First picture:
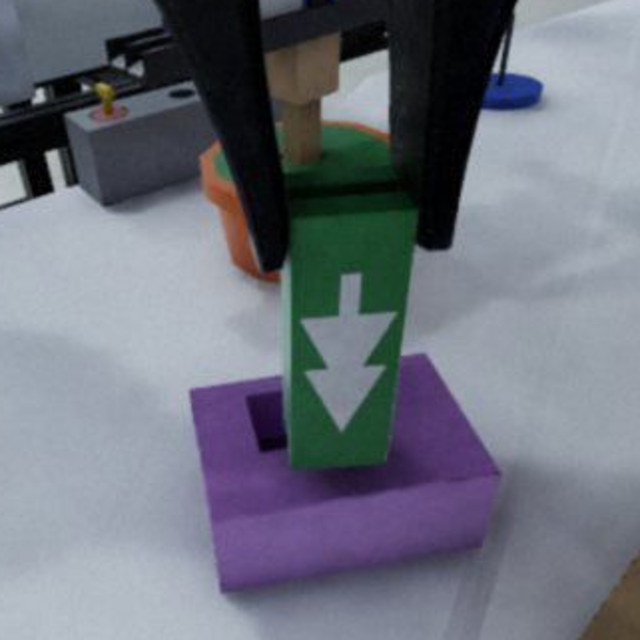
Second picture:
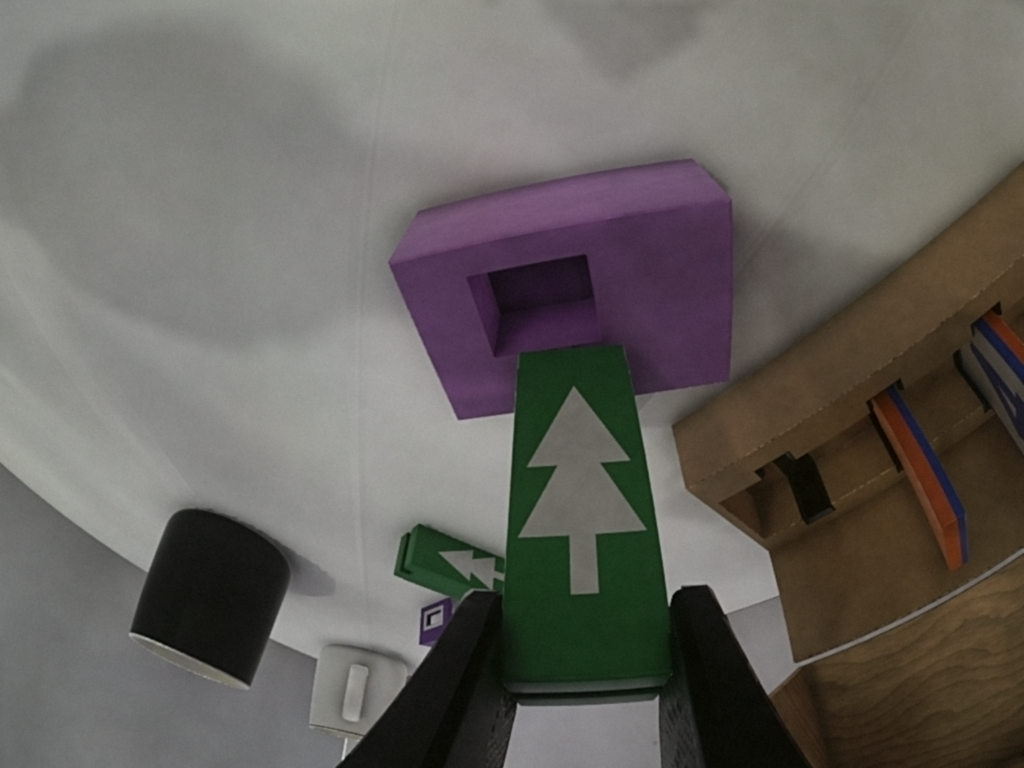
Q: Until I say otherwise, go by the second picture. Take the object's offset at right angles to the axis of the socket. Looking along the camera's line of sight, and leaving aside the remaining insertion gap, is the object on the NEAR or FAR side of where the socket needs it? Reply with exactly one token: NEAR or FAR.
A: FAR
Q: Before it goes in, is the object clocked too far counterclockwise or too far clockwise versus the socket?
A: clockwise
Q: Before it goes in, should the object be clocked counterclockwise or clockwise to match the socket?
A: counterclockwise
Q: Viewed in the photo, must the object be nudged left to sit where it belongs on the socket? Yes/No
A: Yes
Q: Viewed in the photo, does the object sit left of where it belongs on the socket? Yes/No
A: No
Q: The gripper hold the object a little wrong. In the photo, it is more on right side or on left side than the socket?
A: Right side
